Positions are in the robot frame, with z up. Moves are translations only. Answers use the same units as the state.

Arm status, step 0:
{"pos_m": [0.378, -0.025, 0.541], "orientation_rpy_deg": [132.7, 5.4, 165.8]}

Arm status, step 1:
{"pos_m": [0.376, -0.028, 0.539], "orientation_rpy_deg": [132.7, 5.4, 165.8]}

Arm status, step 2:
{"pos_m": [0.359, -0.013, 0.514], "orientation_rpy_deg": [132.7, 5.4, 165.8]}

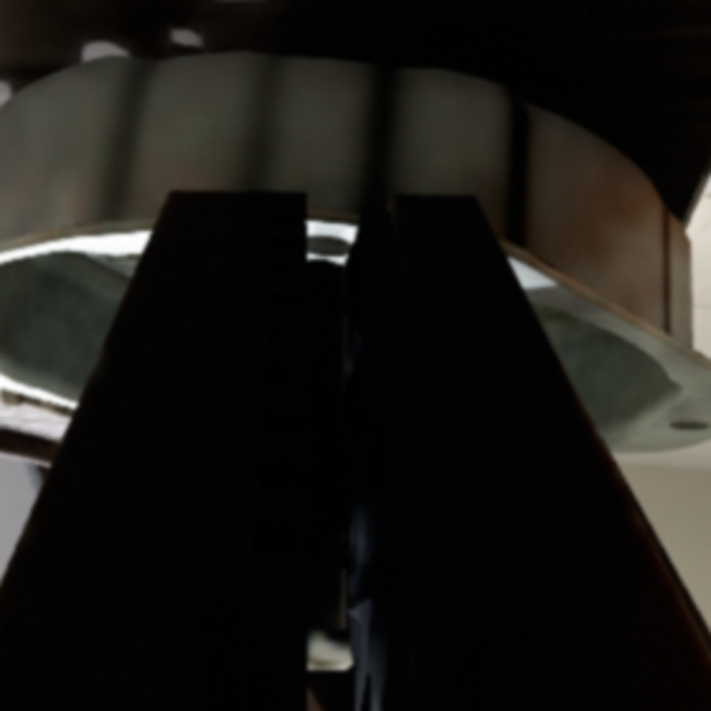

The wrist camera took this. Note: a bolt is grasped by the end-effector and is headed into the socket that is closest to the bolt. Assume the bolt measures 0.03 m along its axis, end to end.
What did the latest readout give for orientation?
[132.7, 5.4, 165.8]
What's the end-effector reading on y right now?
-0.013
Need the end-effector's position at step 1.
[0.376, -0.028, 0.539]
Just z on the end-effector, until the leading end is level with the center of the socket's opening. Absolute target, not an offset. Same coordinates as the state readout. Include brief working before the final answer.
Now at [0.359, -0.013, 0.514]
Move by [0.000, 0.000, -0.003]
x: 0.359 + 0.000 = 0.359
y: -0.013 + 0.000 = -0.013
z: 0.514 - 0.003 = 0.511
=> [0.359, -0.013, 0.511]
